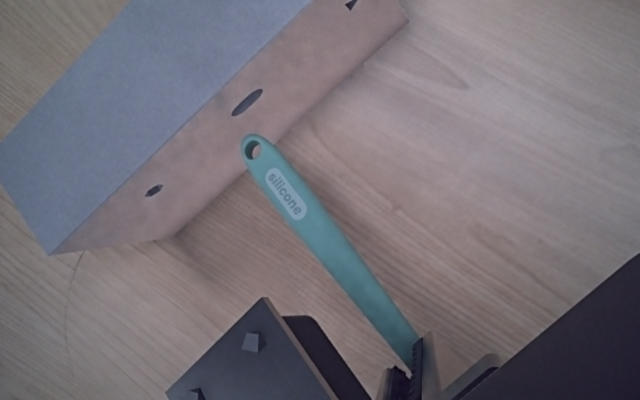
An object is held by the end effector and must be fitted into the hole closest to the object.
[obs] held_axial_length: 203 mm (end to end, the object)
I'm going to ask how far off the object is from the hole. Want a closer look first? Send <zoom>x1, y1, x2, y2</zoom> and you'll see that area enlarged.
<zoom>120, 0, 360, 240</zoom>
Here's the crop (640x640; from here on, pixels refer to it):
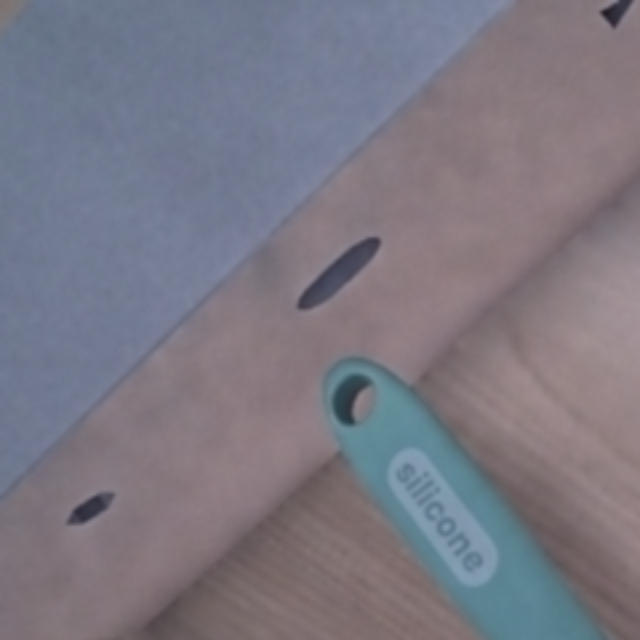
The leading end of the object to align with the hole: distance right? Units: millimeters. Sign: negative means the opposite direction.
8.7
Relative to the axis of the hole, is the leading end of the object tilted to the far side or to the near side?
far side
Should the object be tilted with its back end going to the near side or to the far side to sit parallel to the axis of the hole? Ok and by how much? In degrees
far side, 15°
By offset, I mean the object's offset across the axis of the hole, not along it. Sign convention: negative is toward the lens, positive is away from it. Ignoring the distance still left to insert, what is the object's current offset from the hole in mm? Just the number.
4.8
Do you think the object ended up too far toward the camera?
No
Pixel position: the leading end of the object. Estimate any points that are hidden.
(336, 368)
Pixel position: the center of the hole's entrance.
(339, 274)
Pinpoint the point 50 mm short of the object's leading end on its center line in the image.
(527, 612)
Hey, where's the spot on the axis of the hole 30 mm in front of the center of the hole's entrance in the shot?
(460, 431)
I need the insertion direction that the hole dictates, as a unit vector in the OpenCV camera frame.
[-0.60, -0.78, 0.18]
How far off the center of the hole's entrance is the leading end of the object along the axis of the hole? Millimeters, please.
9.5 mm
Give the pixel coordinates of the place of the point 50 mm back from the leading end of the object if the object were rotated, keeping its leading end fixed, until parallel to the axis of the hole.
(539, 636)
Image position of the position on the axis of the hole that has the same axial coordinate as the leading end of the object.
(377, 323)
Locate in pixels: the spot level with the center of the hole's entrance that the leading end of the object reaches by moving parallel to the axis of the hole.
(299, 319)
